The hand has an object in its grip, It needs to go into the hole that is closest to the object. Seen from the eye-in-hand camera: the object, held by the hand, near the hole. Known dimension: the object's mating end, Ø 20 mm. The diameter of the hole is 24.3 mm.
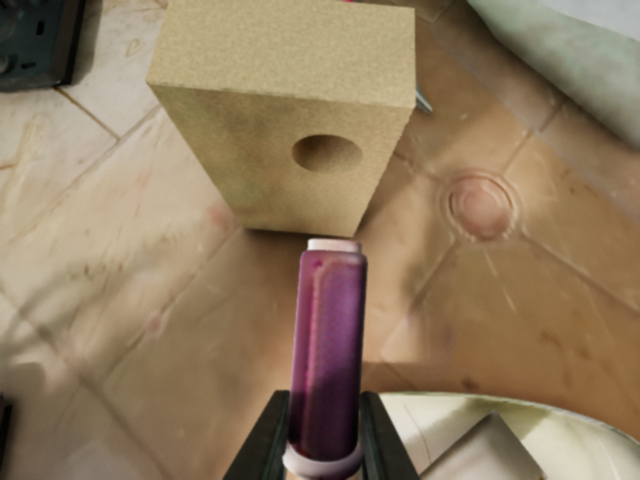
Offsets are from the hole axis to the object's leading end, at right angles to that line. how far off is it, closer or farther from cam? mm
closer, 3.4 mm
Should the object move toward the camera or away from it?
away
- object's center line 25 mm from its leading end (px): (329, 325)
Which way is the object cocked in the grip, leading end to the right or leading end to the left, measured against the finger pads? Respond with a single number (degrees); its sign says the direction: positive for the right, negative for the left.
2
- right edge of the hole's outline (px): (362, 158)
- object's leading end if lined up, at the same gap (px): (319, 243)
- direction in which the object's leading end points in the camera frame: [0.07, -1.00, 0.07]
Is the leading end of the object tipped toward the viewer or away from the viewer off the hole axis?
toward
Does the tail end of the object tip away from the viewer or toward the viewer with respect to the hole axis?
away
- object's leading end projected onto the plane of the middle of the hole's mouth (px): (341, 151)
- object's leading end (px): (335, 241)
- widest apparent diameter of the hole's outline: 72 px
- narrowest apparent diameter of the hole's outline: 39 px
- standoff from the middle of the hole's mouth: 30.7 mm
